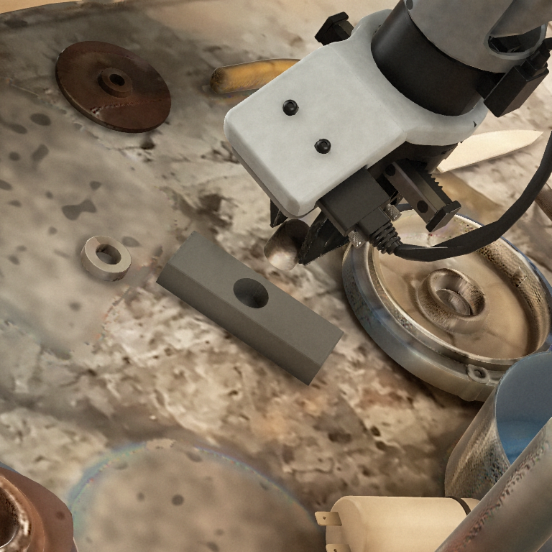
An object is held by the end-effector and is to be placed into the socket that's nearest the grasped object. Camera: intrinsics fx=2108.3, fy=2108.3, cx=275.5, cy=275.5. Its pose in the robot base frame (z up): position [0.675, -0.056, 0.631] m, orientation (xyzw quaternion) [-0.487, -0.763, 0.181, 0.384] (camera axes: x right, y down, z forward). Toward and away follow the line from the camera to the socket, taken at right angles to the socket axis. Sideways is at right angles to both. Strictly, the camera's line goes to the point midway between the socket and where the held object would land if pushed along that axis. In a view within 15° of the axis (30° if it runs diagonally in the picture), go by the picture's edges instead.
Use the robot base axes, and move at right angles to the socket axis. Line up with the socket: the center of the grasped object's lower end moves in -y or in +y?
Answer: -y
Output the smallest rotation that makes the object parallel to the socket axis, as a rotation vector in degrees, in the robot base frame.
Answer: [6, 0, 0]
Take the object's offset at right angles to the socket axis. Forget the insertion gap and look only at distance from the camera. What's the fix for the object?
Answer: Move it away from the camera.
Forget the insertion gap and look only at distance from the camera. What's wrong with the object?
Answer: Too close to the camera.
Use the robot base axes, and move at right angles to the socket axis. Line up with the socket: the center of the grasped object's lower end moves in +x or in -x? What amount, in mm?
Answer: -x, 9.4 mm
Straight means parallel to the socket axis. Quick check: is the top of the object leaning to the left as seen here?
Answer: No.
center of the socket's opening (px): (251, 292)
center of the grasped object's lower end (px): (280, 255)
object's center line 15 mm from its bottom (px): (297, 234)
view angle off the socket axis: 50°
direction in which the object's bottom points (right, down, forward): [-0.50, 0.60, 0.62]
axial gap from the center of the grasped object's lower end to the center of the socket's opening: 34.9 mm
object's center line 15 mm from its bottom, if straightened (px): (294, 232)
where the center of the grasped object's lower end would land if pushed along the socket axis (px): (248, 306)
